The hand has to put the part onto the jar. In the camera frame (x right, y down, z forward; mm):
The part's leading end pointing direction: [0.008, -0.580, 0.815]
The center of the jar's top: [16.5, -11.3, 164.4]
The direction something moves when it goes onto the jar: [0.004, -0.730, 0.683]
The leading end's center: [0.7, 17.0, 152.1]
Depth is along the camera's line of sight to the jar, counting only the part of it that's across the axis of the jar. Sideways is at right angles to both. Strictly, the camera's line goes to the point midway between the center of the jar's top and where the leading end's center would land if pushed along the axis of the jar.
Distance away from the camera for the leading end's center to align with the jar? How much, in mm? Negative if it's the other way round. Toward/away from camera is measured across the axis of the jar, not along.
-9.2
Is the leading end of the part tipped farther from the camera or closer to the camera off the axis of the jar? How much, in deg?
Farther, 11°
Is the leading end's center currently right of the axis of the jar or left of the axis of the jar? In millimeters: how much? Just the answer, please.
Left, 16.4 mm
